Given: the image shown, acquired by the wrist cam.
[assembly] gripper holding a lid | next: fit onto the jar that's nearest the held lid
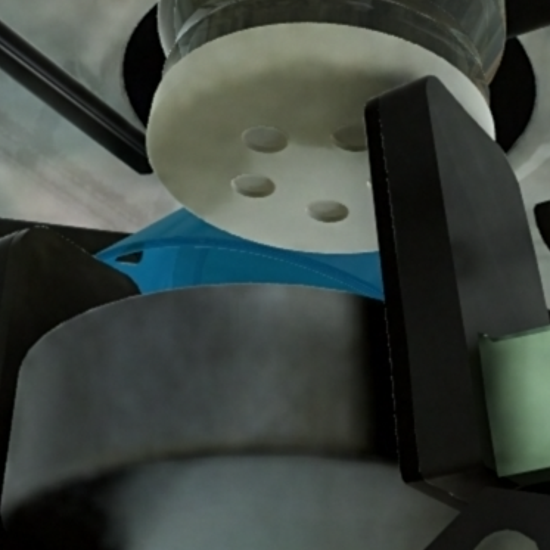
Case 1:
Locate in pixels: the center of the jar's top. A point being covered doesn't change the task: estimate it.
[317, 173]
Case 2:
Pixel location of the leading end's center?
[247, 381]
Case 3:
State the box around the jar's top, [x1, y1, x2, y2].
[147, 63, 495, 258]
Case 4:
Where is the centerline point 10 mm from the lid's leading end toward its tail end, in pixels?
[247, 485]
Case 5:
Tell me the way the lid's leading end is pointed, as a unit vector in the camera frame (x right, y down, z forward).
[-0.03, -0.79, 0.61]
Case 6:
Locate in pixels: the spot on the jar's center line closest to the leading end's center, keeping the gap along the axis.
[300, 385]
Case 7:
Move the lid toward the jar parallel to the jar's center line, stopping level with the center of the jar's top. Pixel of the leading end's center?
[271, 171]
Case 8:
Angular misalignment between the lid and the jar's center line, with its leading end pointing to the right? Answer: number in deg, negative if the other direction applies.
-6
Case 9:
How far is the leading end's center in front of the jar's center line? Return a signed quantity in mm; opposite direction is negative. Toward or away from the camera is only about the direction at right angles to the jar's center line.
-0.4
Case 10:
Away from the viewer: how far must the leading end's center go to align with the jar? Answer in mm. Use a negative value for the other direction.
-0.4
